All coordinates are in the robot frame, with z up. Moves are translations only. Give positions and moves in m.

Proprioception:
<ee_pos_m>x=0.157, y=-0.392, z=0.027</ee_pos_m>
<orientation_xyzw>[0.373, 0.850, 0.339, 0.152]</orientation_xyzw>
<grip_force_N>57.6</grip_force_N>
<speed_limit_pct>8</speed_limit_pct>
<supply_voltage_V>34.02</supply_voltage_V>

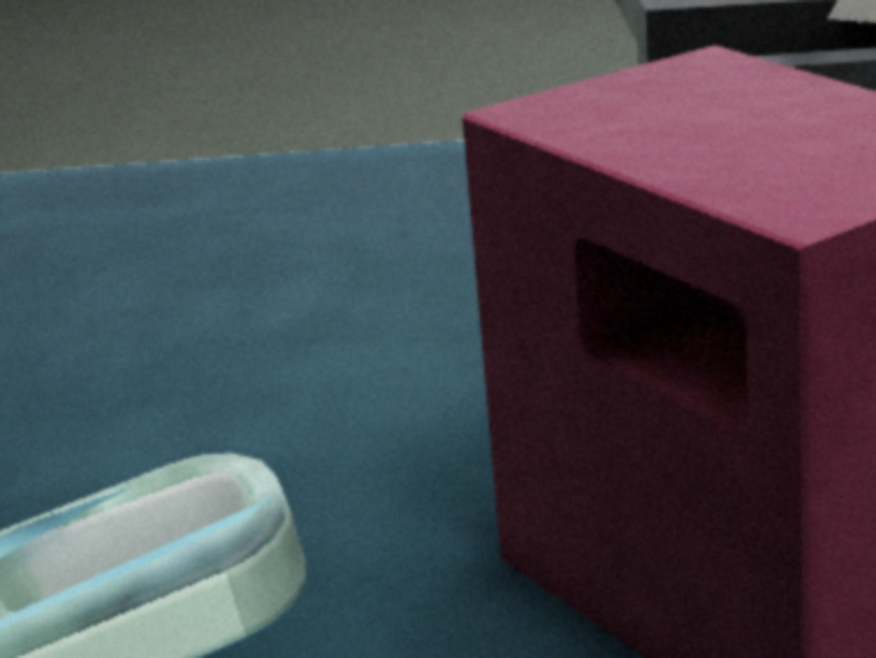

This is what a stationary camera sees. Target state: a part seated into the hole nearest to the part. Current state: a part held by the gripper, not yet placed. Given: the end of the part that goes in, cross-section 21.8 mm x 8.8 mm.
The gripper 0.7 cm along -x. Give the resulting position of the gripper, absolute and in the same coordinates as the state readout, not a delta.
x=0.150, y=-0.392, z=0.027
